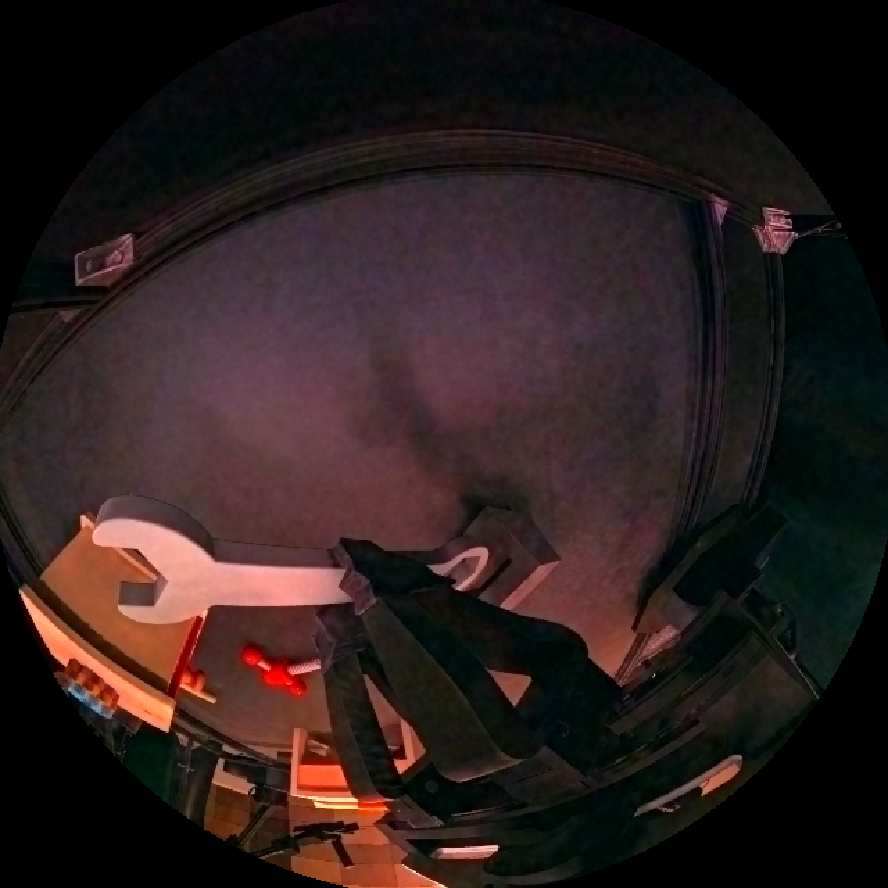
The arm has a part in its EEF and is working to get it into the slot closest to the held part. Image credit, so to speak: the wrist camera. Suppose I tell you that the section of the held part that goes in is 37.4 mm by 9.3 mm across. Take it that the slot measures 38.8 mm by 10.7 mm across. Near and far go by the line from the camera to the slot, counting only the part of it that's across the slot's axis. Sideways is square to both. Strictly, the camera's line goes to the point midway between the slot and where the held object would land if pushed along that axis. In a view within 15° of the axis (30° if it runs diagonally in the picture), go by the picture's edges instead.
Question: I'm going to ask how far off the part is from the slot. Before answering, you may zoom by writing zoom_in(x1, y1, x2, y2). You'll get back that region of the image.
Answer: zoom_in(210, 370, 580, 740)
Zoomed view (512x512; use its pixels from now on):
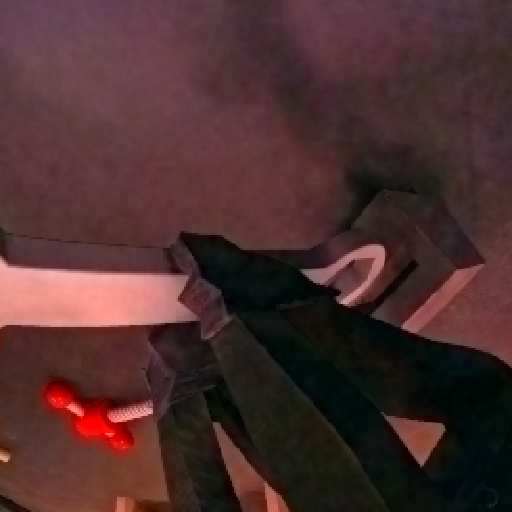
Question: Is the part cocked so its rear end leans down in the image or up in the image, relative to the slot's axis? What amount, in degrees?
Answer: 0°
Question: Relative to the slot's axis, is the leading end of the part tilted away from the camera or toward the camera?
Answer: Toward
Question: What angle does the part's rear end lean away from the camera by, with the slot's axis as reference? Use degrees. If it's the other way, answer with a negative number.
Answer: +3
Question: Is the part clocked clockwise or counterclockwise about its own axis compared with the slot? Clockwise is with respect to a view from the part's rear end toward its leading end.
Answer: Counterclockwise
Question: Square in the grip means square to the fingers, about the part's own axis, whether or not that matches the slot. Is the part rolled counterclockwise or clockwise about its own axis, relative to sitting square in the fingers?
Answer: Counterclockwise
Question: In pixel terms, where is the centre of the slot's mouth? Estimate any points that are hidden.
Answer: [380, 288]
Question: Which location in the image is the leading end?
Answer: [367, 271]
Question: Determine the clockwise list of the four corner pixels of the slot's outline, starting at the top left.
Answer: [402, 245], [419, 264], [358, 327], [343, 308]
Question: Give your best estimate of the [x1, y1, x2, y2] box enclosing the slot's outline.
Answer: [343, 245, 419, 327]
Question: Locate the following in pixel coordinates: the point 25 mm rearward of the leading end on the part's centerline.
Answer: [326, 276]
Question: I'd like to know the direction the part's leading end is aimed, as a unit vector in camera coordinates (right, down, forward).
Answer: [0.64, 0.23, 0.73]
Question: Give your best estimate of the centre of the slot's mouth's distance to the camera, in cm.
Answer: 17.9 cm
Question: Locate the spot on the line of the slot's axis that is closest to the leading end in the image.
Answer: [370, 290]
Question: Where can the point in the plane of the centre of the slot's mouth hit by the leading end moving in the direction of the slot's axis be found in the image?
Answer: [377, 269]
